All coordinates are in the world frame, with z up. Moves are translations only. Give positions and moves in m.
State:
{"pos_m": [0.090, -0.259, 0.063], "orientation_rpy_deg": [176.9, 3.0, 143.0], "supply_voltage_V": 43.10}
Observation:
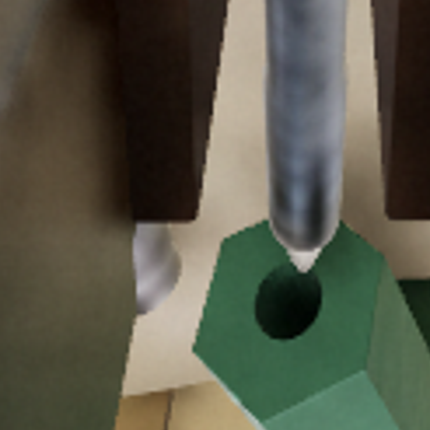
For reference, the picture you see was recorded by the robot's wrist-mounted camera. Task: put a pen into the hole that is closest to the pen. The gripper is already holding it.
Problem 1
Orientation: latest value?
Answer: [176.9, 3.0, 143.0]

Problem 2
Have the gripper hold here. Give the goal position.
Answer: [0.090, -0.259, 0.063]
